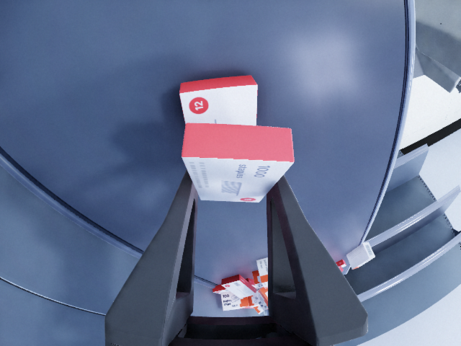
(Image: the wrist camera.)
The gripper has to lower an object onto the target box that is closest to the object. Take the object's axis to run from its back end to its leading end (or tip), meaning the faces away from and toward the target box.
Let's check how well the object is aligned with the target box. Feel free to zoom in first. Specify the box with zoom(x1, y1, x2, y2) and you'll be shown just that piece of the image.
zoom(60, 10, 340, 290)
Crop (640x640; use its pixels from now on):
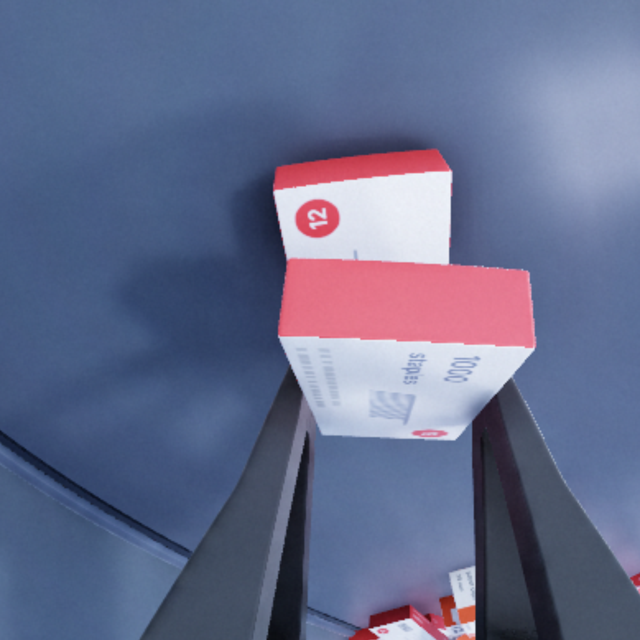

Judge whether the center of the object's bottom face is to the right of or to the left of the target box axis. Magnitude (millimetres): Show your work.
Leading end at (397,346), target box at (373,308)
Gap along the axis ≈ 17.2 mm
Pushed straight on, it lands at (385,296)
Its miss has a component of 14.3 px right
Scale that way ≈ 4.24 px/mm
Offset = 14.3 / 4.24 = 3.4 mm
=> Right, 3.4 mm

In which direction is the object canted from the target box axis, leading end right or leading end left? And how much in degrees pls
Right, 13°

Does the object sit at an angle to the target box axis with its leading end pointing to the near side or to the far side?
Near side

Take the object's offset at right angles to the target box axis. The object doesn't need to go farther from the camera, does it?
Yes, it does.

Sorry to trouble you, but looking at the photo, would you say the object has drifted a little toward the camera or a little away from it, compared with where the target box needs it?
toward

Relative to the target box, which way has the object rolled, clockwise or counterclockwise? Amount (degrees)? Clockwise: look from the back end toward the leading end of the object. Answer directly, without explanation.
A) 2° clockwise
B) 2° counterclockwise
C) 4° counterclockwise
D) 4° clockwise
D

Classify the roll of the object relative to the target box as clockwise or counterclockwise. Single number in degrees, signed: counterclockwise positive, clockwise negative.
-4

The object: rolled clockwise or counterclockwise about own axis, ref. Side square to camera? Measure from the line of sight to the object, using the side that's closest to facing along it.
Clockwise
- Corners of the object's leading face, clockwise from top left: (287,256), (529,269), (455,394), (324,388)
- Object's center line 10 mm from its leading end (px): (396,392)
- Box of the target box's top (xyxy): [270, 168, 454, 409]
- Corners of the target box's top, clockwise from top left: (270,189), (454,168), (444,392), (318,409)
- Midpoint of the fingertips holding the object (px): (395,365)
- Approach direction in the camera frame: [-0.15, -0.72, 0.68]
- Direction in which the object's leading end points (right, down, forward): [0.03, -0.95, 0.32]
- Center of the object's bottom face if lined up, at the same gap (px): (383,358)
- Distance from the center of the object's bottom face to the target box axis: 4.4 mm
